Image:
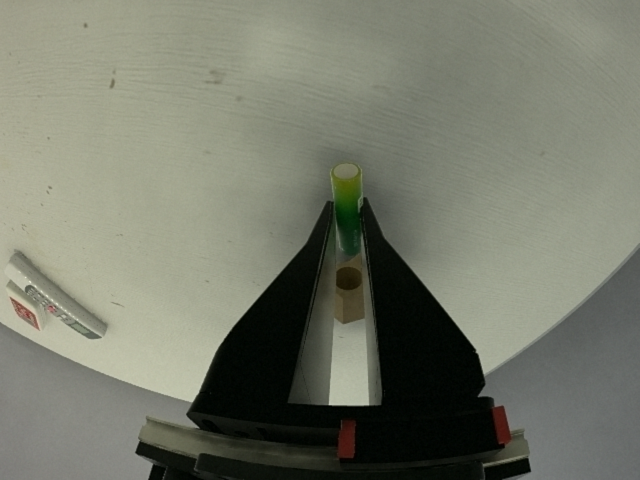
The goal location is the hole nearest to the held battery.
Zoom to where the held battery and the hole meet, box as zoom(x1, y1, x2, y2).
zoom(290, 170, 440, 320)
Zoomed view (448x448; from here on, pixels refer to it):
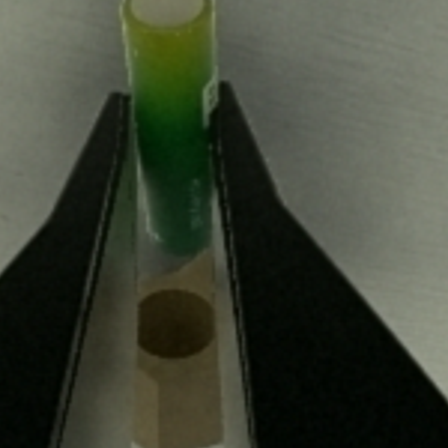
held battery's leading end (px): (183, 233)
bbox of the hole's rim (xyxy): [129, 289, 217, 358]
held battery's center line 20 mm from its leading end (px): (177, 145)
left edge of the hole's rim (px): (128, 322)
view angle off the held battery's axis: 34 degrees
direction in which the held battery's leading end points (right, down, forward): [0.12, 0.59, 0.80]
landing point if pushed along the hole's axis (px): (182, 315)
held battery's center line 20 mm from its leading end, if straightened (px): (184, 128)
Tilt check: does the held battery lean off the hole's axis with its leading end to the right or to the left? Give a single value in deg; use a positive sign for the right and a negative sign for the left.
3
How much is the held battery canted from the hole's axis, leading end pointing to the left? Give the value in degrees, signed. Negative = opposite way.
-3
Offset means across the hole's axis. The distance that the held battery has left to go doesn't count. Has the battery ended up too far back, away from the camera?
Yes
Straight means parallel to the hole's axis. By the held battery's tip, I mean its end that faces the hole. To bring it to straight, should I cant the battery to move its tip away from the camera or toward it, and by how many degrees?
Tip toward the camera, 9°
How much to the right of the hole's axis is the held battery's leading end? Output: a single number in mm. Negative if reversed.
1.4
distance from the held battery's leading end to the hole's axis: 2.2 mm
